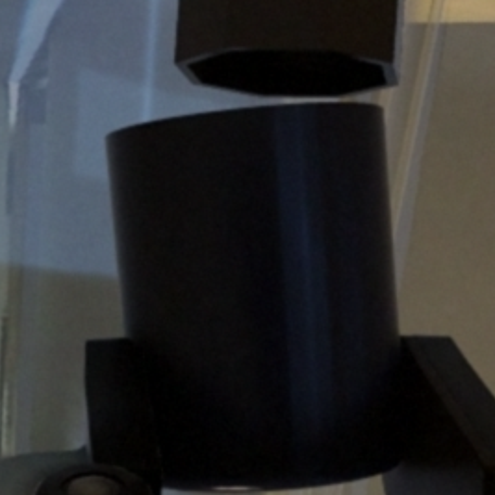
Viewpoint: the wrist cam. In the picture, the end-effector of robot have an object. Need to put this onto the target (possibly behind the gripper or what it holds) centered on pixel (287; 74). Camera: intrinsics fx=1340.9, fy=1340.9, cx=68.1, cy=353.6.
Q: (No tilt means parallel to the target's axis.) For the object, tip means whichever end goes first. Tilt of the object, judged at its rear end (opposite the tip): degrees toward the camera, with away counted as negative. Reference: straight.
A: -5°
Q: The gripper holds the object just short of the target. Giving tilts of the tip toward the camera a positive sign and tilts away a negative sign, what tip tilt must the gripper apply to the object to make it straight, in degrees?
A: -5°
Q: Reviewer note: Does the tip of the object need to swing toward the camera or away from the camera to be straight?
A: The tip needs to swing 5° away from the camera.
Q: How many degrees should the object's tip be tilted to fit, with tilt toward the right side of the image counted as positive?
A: 9°
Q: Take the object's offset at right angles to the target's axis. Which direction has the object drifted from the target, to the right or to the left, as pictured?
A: It has drifted to the left.
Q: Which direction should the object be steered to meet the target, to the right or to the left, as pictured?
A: It should be steered to the right.
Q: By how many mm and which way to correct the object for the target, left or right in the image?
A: 5 mm right
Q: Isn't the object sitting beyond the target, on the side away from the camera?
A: No
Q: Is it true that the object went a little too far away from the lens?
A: No
